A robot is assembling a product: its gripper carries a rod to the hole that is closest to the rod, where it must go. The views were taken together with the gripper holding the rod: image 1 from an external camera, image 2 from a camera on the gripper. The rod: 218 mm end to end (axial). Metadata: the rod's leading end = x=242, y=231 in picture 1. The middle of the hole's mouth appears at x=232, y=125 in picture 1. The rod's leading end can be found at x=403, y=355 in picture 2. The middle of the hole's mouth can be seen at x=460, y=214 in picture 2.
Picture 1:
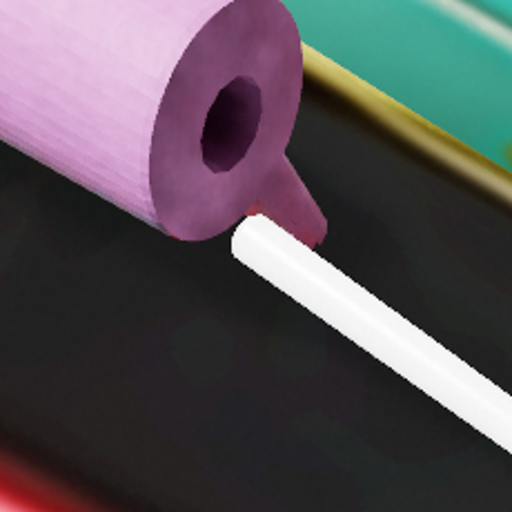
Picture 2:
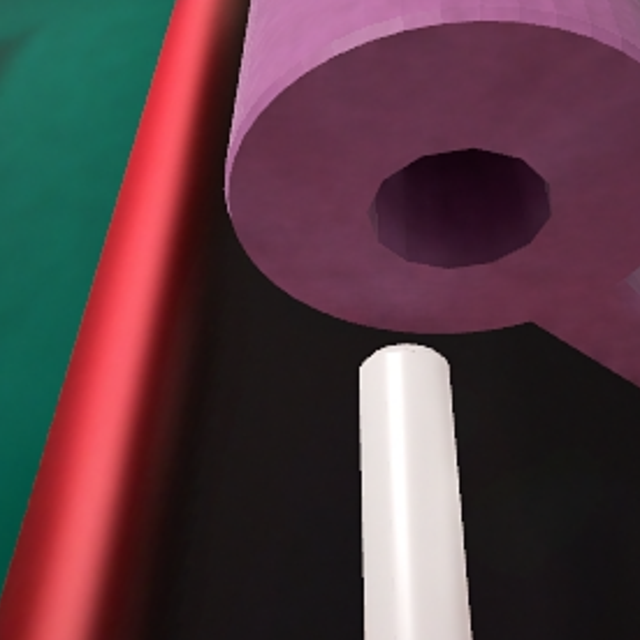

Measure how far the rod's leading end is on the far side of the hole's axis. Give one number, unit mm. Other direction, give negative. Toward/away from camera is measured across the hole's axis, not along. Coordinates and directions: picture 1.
2.8
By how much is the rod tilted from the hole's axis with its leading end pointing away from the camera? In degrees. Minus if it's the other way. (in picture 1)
-7
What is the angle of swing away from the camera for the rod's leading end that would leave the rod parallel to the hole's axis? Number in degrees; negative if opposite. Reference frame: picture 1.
7
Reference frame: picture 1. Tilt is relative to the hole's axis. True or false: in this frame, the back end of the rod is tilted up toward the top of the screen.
False
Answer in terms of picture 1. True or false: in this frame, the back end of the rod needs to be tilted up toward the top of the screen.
True
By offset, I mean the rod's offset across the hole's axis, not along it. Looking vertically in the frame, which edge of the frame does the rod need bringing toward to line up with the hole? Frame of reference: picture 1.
The top edge
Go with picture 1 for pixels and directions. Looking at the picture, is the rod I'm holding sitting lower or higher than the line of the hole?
lower
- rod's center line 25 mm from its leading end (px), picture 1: x=471, y=396
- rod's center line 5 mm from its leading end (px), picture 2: x=408, y=451
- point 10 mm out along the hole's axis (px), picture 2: x=483, y=409
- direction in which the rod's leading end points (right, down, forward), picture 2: [-0.04, -0.86, 0.50]
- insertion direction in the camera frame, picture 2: [-0.03, -0.77, 0.64]
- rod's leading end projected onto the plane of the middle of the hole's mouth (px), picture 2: x=401, y=304
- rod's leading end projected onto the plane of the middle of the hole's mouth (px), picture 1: x=210, y=212
